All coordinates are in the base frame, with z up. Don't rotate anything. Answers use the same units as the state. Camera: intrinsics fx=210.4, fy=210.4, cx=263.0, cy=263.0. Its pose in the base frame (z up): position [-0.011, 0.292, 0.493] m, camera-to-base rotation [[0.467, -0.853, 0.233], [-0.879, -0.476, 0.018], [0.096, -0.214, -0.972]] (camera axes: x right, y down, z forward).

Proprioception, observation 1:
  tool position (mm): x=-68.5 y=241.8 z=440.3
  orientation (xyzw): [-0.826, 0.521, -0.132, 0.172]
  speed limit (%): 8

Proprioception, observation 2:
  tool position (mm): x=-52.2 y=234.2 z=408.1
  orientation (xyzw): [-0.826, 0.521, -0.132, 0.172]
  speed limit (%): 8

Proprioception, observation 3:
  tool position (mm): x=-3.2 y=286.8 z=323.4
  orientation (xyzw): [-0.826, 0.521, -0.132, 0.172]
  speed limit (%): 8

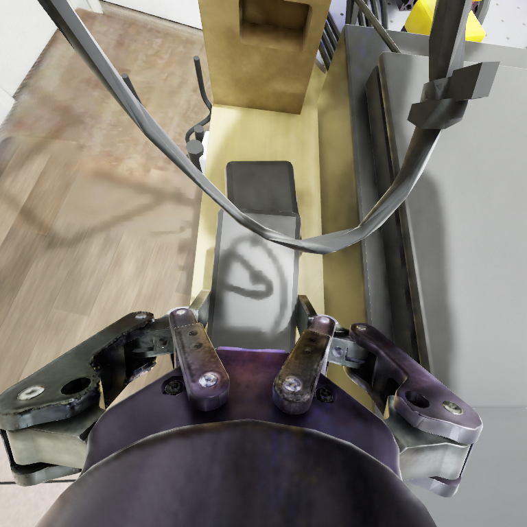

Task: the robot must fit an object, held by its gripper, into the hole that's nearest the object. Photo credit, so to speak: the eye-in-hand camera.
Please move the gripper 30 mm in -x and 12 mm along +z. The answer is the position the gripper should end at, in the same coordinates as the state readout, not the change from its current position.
x=-33.2 y=286.8 z=335.4

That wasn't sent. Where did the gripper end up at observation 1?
x=-68.5 y=241.8 z=440.3

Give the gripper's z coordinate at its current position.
323.4 mm

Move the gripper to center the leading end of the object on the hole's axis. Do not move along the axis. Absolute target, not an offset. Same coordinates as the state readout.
x=-3.5 y=287.5 z=342.6
